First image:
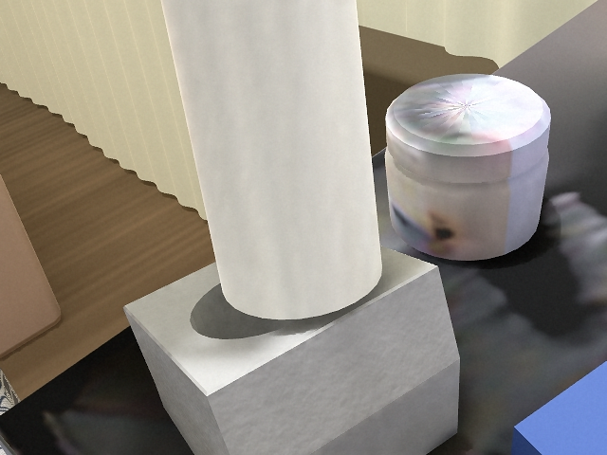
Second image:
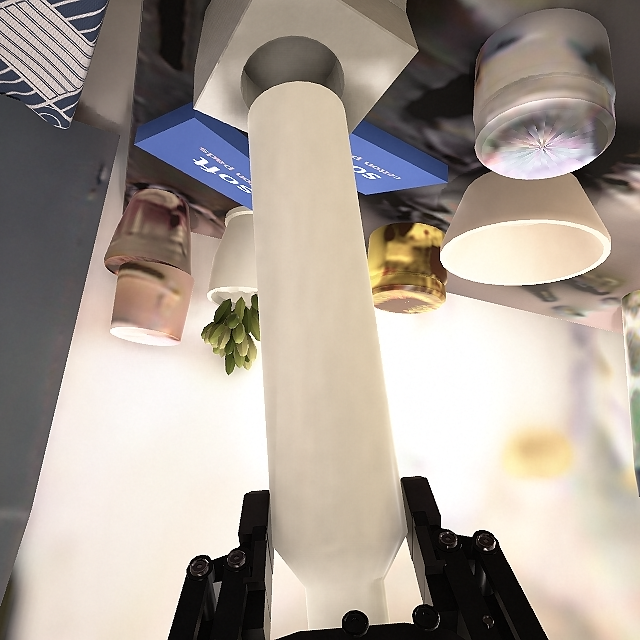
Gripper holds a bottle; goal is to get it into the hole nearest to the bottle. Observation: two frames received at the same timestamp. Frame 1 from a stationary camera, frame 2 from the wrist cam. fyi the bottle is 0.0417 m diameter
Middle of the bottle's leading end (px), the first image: (301, 274)
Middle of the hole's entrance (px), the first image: (265, 294)
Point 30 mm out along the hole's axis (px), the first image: (231, 194)
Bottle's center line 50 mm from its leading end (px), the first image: (272, 87)
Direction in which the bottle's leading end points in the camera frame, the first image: [0.13, 0.89, 0.43]
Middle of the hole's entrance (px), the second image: (292, 86)
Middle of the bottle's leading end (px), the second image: (296, 120)
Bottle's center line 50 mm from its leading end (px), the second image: (306, 218)
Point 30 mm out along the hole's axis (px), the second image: (298, 134)
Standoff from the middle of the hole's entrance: 5.2 mm
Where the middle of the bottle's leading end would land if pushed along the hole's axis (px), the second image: (295, 112)
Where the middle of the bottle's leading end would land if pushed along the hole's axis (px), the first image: (307, 292)
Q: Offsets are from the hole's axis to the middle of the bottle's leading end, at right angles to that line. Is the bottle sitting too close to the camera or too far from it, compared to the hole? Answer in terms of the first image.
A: Too close
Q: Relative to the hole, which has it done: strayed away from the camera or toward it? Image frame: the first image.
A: toward
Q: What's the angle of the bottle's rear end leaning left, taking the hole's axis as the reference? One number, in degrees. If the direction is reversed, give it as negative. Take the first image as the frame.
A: -7.5
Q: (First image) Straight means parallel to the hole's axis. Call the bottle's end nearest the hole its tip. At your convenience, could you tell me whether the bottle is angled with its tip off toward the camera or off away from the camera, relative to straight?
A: Away
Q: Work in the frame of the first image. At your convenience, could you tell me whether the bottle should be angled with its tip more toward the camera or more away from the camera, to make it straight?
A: Toward
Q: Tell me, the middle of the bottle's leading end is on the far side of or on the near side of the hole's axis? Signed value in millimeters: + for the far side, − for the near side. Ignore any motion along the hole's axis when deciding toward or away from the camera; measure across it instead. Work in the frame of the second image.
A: 12.7
